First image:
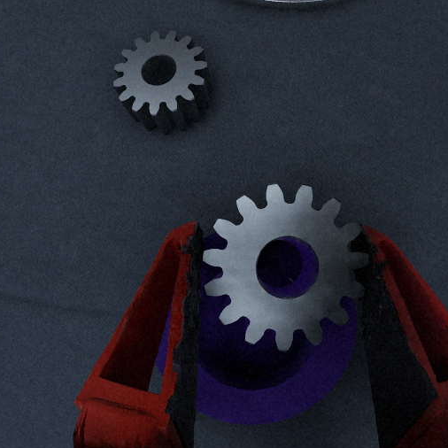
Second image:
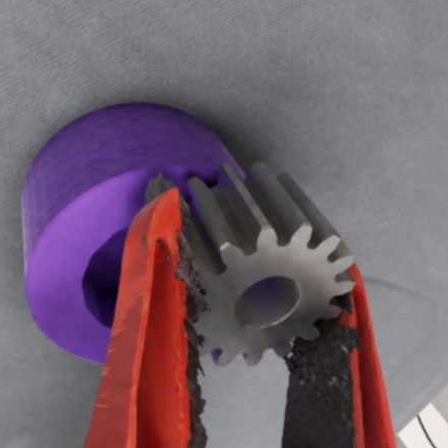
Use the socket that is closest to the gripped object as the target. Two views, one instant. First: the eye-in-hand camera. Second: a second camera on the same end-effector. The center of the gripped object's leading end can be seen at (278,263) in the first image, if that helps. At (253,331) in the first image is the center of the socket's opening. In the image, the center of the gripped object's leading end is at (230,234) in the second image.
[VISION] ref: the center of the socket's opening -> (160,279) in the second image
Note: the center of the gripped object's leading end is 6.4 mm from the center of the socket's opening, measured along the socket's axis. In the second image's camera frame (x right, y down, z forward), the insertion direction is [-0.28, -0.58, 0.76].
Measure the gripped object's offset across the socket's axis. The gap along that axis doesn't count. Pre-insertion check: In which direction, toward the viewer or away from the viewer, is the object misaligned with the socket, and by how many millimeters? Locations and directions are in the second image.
Toward the viewer, 10.4 mm

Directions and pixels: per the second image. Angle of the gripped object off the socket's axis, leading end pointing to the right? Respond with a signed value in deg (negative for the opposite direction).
1

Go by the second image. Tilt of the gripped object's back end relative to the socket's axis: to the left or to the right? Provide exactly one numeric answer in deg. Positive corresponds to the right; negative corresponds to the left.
-1
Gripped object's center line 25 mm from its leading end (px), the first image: (287,267)
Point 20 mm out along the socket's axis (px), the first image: (255,346)
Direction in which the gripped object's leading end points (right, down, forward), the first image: [0.05, 0.20, 0.98]
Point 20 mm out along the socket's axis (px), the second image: (179,332)
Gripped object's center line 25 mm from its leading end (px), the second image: (267,301)
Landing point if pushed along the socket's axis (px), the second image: (222,220)
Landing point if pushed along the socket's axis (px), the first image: (276,263)
